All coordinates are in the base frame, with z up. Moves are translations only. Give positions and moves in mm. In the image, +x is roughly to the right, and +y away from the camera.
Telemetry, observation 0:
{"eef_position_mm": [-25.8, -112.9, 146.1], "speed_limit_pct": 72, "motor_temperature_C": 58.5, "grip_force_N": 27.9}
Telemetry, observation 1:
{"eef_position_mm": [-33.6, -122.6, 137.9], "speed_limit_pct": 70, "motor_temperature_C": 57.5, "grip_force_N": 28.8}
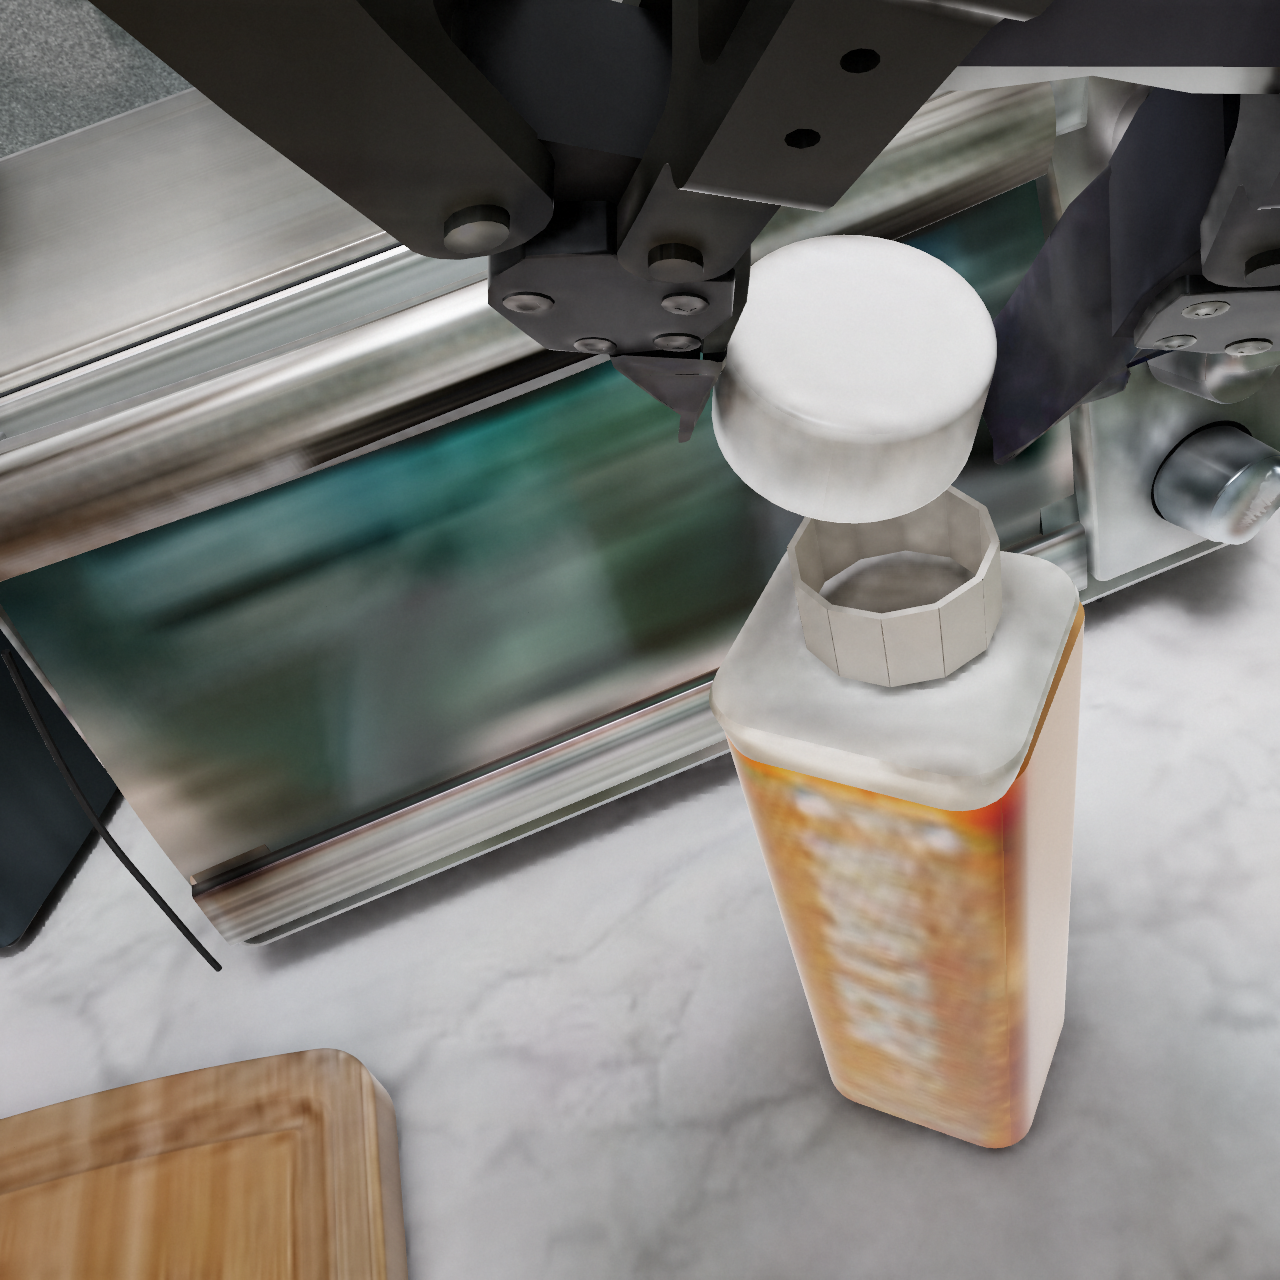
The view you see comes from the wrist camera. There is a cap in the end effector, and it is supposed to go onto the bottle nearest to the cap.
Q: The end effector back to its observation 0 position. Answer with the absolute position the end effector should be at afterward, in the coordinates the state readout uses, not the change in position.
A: [-25.8, -112.9, 146.1]

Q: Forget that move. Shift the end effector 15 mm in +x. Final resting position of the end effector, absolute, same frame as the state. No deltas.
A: [-18.6, -122.6, 137.9]
